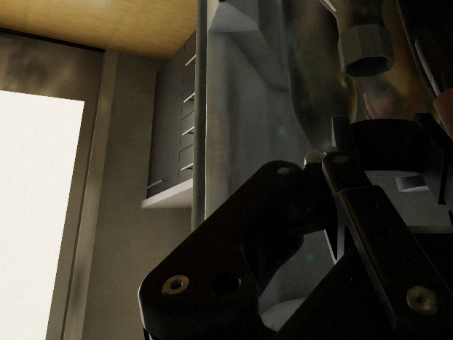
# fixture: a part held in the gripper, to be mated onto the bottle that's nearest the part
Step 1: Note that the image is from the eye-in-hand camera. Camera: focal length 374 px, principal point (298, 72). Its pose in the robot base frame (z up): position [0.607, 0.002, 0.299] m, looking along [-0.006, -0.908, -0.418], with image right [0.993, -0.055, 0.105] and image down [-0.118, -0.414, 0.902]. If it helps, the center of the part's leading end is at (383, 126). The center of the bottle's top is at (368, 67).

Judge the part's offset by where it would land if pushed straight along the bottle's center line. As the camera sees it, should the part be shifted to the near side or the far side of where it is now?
the far side

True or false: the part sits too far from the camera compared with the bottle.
False

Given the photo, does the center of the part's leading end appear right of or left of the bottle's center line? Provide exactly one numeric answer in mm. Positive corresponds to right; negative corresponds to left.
1.6

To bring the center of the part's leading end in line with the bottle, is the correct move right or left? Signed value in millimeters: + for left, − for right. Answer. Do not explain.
1.6

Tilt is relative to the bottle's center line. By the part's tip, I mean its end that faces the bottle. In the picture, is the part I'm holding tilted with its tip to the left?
No

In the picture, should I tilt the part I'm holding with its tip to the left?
Yes

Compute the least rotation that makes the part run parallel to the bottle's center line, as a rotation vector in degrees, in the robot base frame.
[-5, 8, 0]

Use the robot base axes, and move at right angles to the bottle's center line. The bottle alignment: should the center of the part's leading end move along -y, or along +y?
-y

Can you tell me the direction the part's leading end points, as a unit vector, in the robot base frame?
[0.14, 0.08, -0.99]

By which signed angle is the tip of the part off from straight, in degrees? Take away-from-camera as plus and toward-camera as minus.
-3°

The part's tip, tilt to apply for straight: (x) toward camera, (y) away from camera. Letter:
y

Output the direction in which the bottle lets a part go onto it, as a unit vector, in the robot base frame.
[0.00, 0.00, -1.00]

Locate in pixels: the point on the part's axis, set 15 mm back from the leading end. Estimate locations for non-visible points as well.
(385, 161)

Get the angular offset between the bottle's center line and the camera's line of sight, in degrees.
66

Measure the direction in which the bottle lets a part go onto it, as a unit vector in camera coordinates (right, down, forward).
[-0.10, -0.90, 0.42]

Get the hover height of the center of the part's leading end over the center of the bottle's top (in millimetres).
30.0

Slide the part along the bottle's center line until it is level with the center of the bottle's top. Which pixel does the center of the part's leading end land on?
(370, 63)

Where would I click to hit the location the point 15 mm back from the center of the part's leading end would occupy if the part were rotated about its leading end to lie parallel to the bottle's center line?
(391, 161)

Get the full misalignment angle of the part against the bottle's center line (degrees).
9
